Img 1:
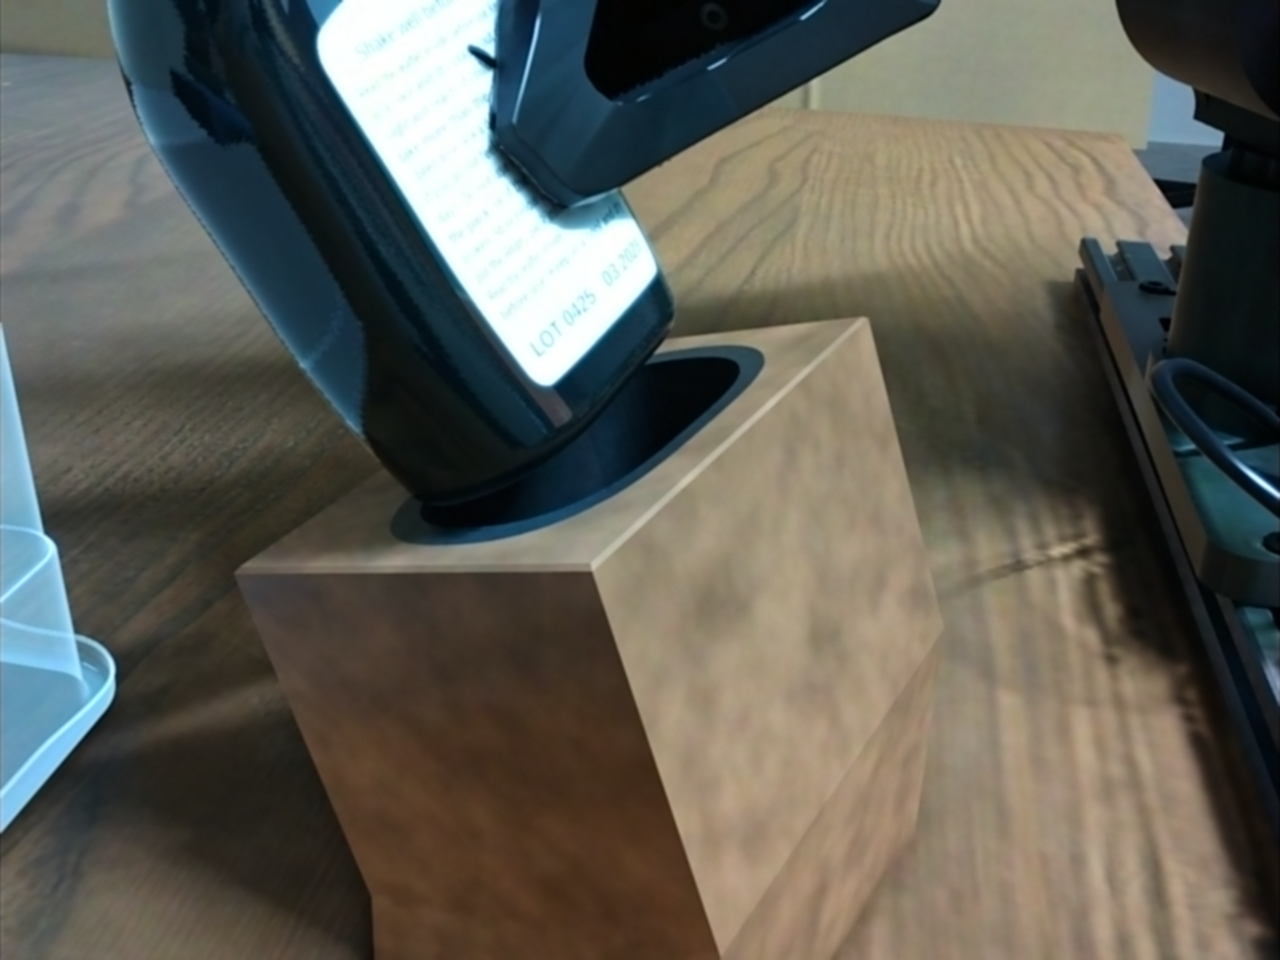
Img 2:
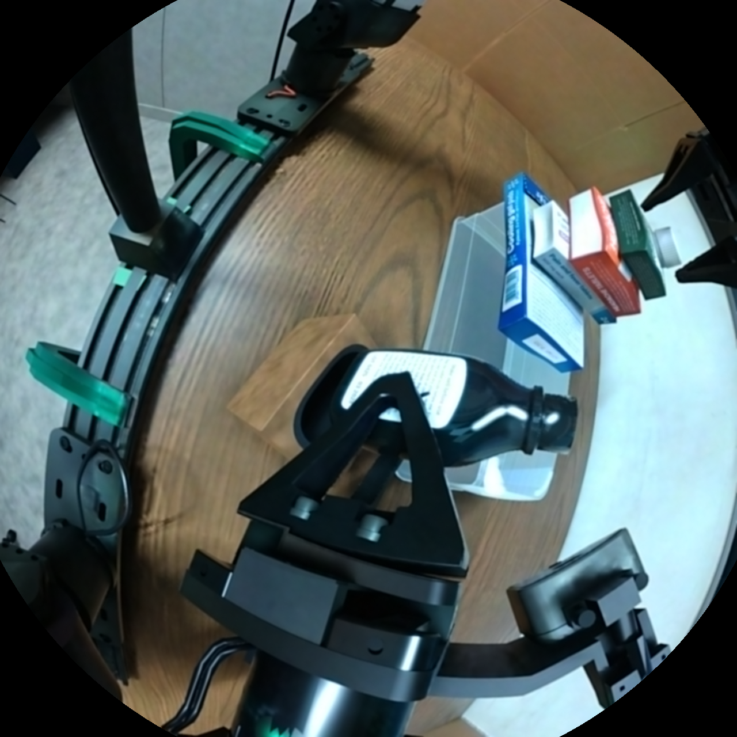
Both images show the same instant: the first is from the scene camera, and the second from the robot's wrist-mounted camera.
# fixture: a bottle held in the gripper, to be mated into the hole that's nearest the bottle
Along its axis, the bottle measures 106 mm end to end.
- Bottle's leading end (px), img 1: [558, 409]
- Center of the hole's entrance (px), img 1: [586, 434]
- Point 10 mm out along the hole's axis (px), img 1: [565, 368]
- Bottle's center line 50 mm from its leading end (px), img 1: [347, 87]
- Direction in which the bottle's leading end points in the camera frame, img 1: [0.52, 0.80, 0.32]
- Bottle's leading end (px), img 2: [353, 392]
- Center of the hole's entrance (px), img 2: [341, 399]
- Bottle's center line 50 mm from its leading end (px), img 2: [446, 407]
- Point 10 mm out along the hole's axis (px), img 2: [353, 402]
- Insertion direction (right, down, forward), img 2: [-0.70, -0.07, 0.72]
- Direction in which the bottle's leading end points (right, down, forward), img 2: [-0.85, -0.10, 0.51]
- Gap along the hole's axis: 6.1 mm
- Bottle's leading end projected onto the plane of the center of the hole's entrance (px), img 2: [346, 390]
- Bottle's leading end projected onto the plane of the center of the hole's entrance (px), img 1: [572, 450]
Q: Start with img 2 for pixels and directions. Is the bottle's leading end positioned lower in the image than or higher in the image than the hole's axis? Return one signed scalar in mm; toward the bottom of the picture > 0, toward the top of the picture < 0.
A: -5.3
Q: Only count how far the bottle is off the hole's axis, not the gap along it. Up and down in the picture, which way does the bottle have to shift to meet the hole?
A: Down
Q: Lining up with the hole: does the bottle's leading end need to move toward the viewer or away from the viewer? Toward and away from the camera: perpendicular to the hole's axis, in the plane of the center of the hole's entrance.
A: Toward
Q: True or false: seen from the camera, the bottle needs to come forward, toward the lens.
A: True
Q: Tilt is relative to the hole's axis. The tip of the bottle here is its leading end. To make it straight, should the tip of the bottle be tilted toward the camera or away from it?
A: The tip should be tilted 14.7° away from the camera.
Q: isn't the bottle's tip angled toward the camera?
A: yes
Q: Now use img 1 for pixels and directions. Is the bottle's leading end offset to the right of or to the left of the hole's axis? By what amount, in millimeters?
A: Left, 2.6 mm
